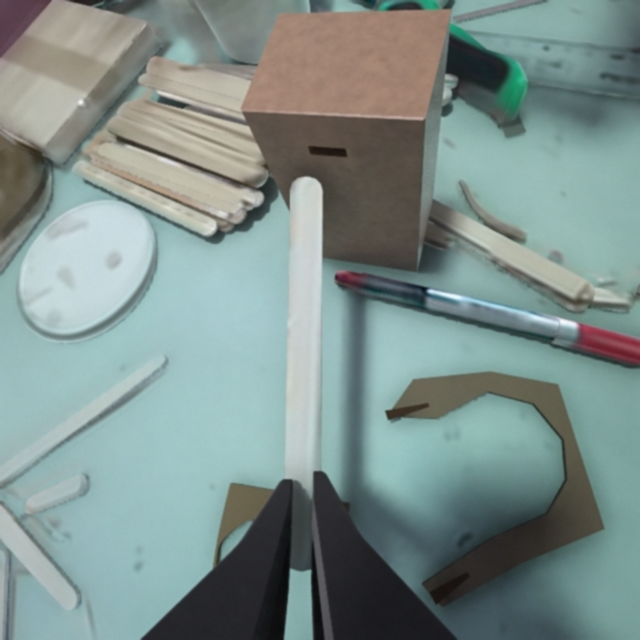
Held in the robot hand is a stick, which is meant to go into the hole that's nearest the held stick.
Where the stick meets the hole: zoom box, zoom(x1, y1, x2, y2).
zoom(240, 140, 400, 300)
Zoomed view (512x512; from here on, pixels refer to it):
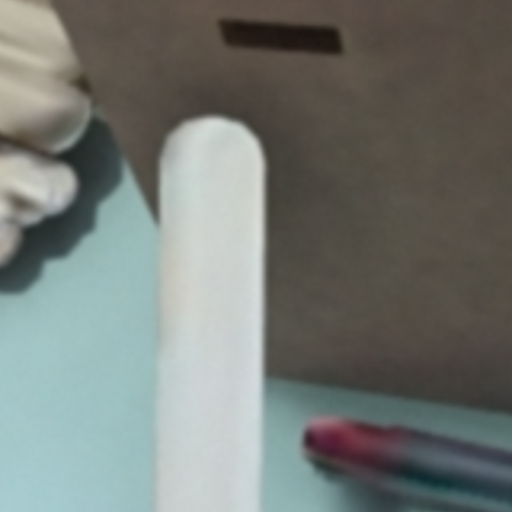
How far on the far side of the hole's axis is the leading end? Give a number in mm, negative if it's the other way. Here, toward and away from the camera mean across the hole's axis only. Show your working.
Leading end at (212, 121), hole at (280, 37)
Gap along the axis ≈ 5.3 mm
Pushed straight in, it lands at (227, 76)
Its miss has a component of 55.8 px away from the camera
Scale that way ≈ 6.63 px/mm
Offset = 55.8 / 6.63 = 8.4 mm
Answer: 8.4
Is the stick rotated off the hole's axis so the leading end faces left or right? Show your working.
Leading end at (212, 121)
30 mm back along its center line: (208, 413)
If it were straight, that would be at (124, 391)
The difference has a component of 87.3 px right
At about 10.78 px/mm, that's 87.3 / 10.78 = 8.1 mm
Its tail end leans asin(8.1 / 30) = 16° that way, so its leading end points left
Answer: left
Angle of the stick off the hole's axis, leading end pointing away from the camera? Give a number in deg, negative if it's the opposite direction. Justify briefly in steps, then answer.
If it were straight, the stick would be seen about 56° from end-on
It's seen about 60° from end-on
Its tail end leans 60 - 56 = 4° away from the camera, so its leading end points towards the camera
Answer: -4
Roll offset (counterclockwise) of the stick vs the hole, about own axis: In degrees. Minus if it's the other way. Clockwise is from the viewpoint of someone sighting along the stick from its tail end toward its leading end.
-14
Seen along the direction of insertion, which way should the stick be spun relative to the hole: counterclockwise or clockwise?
It should be spun counterclockwise.
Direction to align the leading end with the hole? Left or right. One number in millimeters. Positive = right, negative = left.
3.7
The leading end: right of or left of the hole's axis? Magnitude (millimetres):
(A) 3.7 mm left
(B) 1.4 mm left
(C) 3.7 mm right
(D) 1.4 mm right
A
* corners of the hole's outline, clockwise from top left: (216, 18), (338, 27), (344, 55), (225, 46)
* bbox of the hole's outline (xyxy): [216, 18, 344, 55]
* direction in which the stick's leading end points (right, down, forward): [0.01, -0.98, 0.18]
